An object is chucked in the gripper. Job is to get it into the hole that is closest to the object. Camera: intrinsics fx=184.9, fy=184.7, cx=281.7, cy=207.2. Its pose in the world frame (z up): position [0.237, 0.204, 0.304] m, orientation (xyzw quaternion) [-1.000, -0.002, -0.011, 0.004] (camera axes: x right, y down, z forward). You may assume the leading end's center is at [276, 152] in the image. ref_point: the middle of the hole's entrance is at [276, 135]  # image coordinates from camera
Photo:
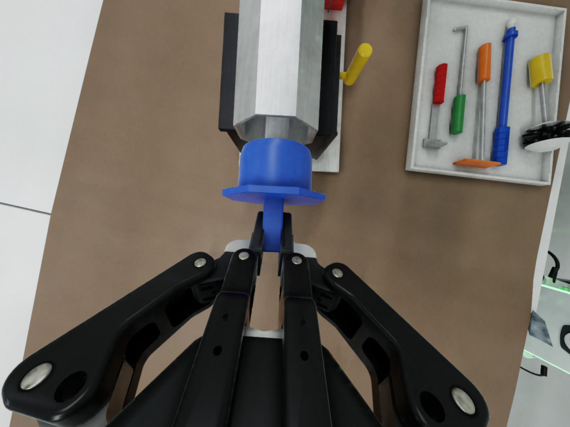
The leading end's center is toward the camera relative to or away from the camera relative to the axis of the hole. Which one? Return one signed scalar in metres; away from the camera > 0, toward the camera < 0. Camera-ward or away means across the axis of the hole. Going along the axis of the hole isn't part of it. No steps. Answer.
-0.011

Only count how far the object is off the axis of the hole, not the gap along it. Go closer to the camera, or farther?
Farther.

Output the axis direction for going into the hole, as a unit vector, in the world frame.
[0.05, 1.00, 0.00]

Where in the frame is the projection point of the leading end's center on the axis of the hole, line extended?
[274, 157]

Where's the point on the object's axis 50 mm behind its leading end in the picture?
[272, 225]

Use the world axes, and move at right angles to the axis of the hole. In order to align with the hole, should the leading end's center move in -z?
Yes

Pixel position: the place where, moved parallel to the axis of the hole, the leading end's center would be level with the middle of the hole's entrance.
[277, 128]

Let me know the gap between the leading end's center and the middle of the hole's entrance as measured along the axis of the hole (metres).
0.017 m

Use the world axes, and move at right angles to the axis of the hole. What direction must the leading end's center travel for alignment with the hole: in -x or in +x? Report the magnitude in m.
-x, 0.001 m

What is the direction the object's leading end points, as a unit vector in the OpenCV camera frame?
[0.05, -1.00, 0.08]

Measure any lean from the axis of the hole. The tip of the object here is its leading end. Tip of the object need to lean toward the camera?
Yes

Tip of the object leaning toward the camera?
No

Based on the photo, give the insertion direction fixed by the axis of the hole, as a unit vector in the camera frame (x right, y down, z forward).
[0.05, -1.00, 0.01]
